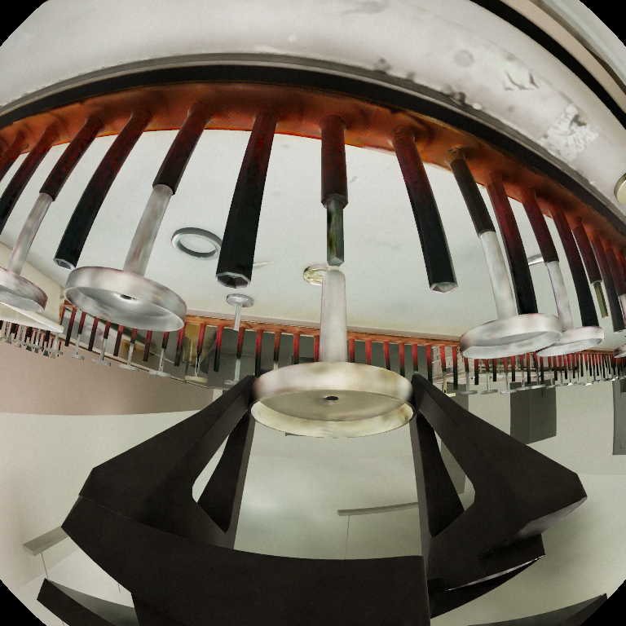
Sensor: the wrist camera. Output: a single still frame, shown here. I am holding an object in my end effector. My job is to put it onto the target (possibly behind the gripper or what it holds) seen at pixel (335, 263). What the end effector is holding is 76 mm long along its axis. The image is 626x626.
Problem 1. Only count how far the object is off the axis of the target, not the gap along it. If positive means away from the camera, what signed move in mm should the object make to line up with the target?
-9 mm
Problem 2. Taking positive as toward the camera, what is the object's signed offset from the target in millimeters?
-9 mm
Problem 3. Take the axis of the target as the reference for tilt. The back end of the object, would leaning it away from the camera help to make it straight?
Yes
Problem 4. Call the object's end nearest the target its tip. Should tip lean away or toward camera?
toward
